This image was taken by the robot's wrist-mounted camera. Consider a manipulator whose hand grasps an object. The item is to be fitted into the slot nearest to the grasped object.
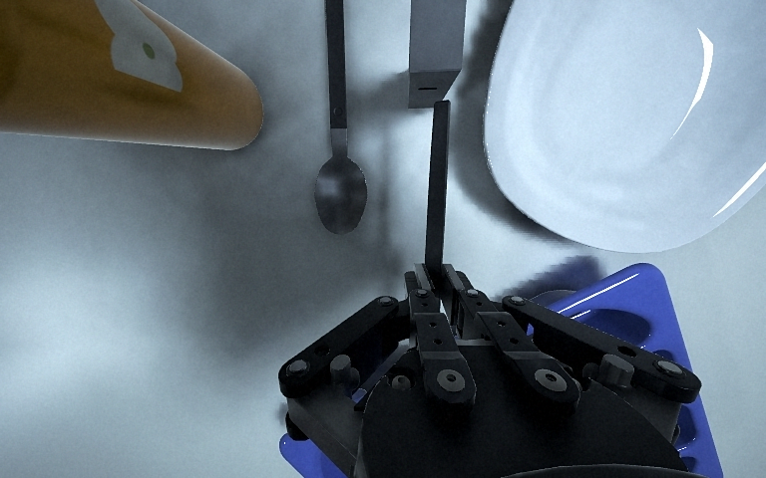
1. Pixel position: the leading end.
[442, 100]

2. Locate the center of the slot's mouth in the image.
[427, 88]

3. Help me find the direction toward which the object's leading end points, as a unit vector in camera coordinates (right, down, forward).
[0.00, -0.96, -0.28]

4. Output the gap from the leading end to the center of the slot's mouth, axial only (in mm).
6.7 mm

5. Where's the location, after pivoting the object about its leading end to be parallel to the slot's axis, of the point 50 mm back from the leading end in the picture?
[437, 195]

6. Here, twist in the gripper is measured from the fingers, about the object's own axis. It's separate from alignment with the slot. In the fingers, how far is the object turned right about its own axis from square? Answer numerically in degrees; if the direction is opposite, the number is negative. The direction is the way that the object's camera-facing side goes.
-32

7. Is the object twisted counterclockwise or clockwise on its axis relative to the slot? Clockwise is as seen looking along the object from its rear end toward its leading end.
Counterclockwise
